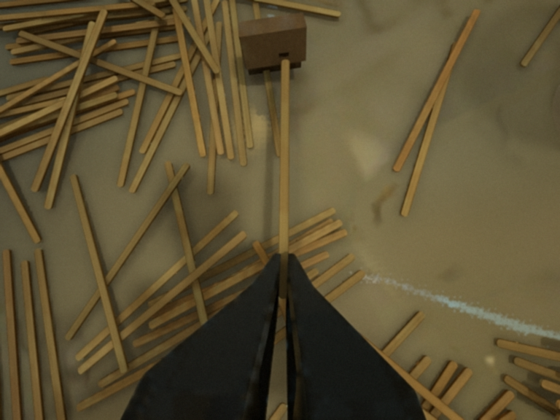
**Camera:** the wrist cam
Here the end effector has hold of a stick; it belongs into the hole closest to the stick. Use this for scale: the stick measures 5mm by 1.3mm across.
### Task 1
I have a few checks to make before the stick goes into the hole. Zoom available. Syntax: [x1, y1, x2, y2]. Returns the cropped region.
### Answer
[250, 30, 350, 130]
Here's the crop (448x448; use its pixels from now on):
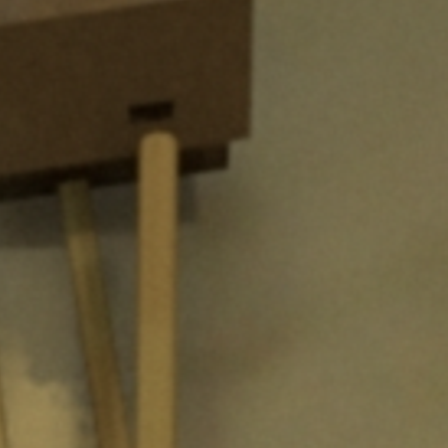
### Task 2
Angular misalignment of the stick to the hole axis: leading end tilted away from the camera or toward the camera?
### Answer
toward
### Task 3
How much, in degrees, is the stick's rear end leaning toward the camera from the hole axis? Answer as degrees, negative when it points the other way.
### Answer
-13
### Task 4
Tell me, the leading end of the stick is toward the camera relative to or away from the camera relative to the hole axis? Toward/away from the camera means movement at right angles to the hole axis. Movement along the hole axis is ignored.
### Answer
toward
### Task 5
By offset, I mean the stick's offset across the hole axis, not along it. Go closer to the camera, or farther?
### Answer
Farther.
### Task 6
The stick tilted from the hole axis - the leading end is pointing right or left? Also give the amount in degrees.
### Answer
10 degrees right
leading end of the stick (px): [158, 136]
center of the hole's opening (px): [151, 112]
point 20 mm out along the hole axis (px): [170, 207]
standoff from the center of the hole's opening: 7 mm
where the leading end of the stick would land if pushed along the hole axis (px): [152, 104]
